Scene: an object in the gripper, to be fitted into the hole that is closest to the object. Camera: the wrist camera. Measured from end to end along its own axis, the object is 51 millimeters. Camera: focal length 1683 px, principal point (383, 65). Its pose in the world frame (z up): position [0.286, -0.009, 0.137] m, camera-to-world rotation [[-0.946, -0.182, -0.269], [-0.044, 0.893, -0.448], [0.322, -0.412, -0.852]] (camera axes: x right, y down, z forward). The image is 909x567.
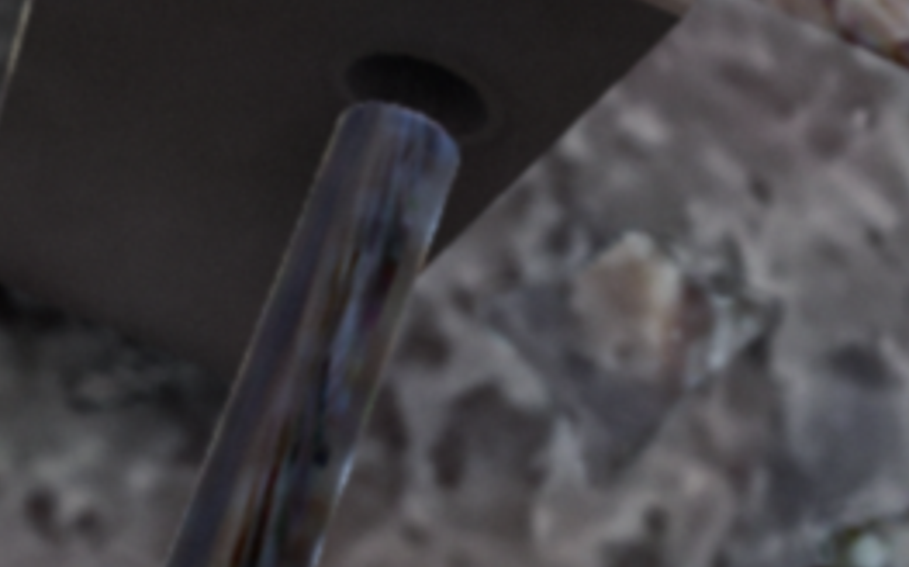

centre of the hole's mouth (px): (416, 96)
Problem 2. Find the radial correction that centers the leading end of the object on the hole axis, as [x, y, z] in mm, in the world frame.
[0.4, -0.1, 2.3]
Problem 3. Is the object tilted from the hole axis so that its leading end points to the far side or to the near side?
near side
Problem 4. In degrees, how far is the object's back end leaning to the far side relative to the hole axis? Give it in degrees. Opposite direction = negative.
6
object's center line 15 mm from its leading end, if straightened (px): (320, 368)
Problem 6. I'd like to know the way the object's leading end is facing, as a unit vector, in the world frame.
[-0.27, -0.96, 0.11]
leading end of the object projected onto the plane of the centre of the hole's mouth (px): (408, 115)
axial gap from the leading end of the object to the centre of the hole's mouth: 0.09 cm
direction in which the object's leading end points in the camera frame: [0.33, -0.85, 0.41]
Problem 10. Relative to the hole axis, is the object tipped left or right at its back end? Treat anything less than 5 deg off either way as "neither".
neither
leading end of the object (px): (403, 129)
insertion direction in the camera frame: [0.29, -0.81, 0.50]
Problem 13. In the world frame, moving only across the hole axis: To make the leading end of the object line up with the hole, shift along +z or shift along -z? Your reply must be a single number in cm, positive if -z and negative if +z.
-0.23
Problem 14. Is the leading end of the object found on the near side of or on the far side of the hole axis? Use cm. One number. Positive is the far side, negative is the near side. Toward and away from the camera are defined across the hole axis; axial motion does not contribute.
0.24
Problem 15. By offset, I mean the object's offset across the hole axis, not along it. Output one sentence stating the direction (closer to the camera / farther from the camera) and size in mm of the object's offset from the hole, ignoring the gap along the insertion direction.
The object is 2.4 mm farther from the camera.
